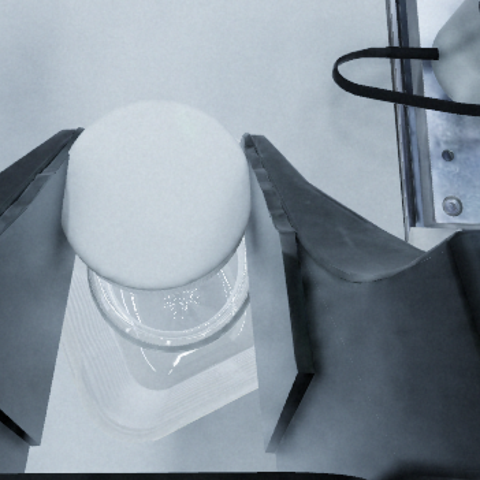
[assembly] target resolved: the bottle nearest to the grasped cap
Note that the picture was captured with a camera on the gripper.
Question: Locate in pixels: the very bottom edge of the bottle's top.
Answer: (170, 340)
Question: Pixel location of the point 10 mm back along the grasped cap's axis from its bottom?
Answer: (155, 191)
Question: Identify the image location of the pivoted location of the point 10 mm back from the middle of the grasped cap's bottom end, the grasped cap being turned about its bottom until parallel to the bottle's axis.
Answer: (156, 192)
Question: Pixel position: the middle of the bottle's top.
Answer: (172, 255)
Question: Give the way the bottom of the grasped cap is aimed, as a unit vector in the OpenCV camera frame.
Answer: [-0.04, 0.34, 0.94]
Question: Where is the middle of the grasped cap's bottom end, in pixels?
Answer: (158, 201)
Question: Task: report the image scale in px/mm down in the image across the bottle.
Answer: 4.6
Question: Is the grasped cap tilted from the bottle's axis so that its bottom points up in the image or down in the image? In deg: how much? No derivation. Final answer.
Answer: down, 1 degree
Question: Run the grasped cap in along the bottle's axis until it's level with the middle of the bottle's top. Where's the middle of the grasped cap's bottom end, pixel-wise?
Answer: (159, 207)
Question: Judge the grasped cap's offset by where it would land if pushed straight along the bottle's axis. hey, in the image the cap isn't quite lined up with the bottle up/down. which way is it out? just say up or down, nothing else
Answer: up
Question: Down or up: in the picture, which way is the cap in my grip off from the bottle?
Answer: up
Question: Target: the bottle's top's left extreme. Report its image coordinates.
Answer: (91, 255)
